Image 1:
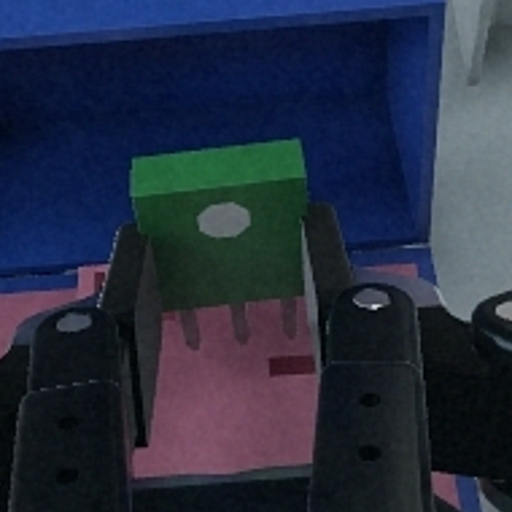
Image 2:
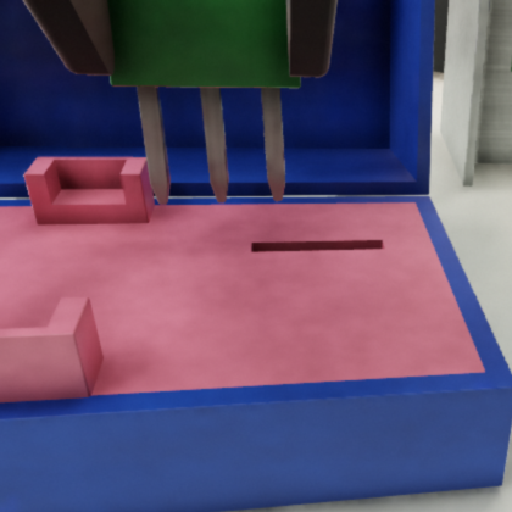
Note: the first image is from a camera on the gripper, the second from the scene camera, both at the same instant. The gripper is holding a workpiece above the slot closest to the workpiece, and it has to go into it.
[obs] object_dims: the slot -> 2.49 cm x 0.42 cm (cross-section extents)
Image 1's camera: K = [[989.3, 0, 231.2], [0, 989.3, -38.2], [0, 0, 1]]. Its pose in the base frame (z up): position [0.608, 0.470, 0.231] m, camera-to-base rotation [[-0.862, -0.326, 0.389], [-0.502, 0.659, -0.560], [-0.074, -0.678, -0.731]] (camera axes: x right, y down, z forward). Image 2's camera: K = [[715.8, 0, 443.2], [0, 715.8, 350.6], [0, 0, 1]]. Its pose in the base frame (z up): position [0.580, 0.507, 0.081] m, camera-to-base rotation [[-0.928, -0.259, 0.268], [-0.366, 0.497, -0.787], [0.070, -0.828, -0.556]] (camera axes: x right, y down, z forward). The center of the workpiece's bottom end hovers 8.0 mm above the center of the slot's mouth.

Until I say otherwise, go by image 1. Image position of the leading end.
[243, 343]

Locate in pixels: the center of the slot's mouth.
[327, 362]

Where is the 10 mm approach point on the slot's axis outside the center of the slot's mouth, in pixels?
[327, 343]

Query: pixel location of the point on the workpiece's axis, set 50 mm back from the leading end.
[219, 181]

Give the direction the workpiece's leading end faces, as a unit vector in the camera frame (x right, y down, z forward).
[0.09, 0.80, 0.60]

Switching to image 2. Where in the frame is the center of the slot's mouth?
[319, 245]

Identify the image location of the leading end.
[221, 202]

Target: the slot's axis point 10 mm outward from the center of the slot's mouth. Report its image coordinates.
[317, 196]

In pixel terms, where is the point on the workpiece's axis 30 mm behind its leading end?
[203, 20]

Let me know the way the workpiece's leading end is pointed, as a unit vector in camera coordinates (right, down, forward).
[-0.02, 0.91, 0.40]

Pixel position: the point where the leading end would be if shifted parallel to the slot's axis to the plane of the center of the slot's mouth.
[226, 242]

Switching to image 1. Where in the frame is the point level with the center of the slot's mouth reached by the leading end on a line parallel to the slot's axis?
[245, 358]

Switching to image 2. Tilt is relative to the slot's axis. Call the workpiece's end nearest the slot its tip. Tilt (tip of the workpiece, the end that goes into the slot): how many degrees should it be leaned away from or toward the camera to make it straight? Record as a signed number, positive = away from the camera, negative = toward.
10°

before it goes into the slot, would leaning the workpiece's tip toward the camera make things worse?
yes

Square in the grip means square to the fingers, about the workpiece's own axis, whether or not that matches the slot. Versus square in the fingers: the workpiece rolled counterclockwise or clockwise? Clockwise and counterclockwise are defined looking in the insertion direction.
Counterclockwise

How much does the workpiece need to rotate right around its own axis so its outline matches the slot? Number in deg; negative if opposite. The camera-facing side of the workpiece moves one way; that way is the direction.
-3

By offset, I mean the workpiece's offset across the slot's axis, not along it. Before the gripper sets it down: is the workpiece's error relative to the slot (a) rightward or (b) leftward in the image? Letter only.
b

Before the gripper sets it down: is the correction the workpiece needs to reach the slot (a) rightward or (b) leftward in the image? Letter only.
a

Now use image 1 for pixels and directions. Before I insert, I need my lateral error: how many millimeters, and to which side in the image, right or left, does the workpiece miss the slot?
17.1 mm, left

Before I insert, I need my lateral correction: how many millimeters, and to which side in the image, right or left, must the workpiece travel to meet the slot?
17.1 mm, right
